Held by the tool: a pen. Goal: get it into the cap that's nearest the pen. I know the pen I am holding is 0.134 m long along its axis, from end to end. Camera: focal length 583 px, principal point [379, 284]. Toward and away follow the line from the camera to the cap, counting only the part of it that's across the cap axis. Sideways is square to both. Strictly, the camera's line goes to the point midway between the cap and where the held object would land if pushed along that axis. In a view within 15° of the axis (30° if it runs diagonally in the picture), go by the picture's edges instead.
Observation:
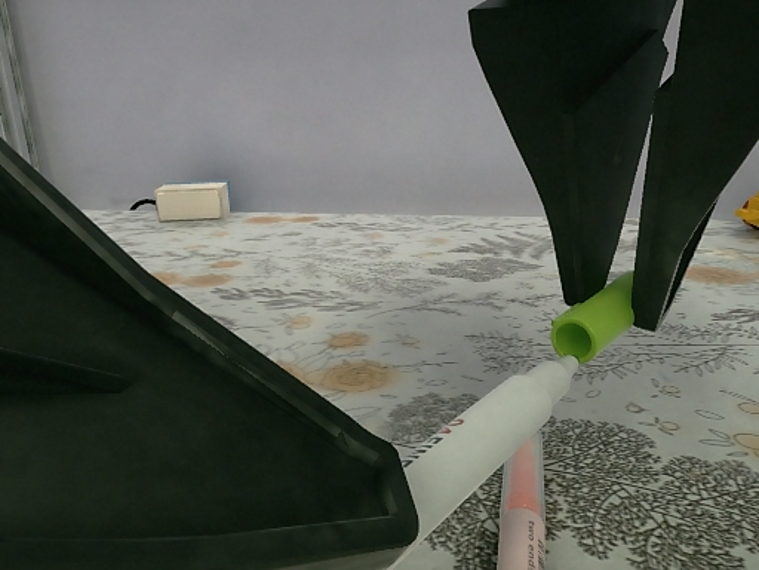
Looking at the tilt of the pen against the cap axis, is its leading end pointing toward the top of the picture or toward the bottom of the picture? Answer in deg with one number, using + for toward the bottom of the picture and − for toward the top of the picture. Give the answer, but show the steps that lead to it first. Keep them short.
Leading end at [577, 357]
50 mm back along its center line: [446, 468]
If it were straight, that would be at [444, 465]
The difference has a component of 2.8 px toward the bottom of the picture
At about 6.8 px/mm, that's 2.8 / 6.8 = 0.4 mm
Its tail end leans asin(0.4 / 50) = 0° that way
Answer: 0
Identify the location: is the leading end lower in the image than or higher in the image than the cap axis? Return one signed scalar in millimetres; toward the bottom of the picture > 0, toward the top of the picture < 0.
3.3
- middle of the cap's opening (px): [573, 340]
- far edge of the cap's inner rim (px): [560, 351]
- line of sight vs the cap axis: 31 degrees
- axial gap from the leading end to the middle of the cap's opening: 4.7 mm
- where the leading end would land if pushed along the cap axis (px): [586, 350]
